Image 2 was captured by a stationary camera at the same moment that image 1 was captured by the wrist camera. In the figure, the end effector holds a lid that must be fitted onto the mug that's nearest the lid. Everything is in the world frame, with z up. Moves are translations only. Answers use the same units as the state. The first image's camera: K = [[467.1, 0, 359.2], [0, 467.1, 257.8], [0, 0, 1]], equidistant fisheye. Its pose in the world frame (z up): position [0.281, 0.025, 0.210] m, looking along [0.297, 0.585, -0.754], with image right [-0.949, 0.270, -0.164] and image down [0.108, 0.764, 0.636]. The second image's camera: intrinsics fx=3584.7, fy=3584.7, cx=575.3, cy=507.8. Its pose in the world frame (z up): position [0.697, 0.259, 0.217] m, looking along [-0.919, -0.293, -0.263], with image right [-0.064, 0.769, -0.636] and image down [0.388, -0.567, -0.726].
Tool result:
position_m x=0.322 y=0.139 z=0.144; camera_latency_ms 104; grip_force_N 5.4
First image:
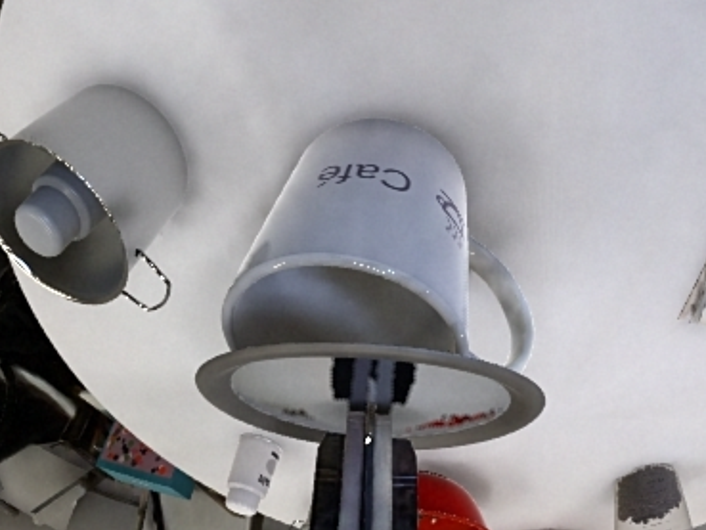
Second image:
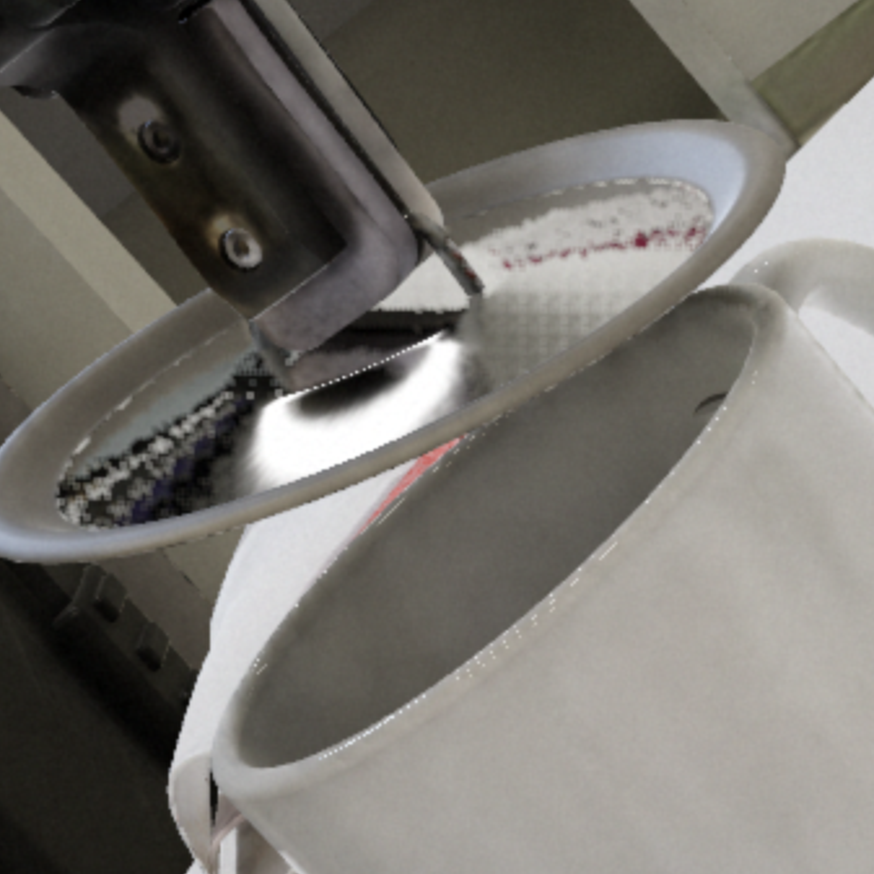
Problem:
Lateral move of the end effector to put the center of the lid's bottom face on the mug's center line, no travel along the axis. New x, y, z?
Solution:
x=0.335 y=0.139 z=0.144

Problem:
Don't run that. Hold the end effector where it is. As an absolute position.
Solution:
x=0.322 y=0.139 z=0.144

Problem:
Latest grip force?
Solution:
5.4 N
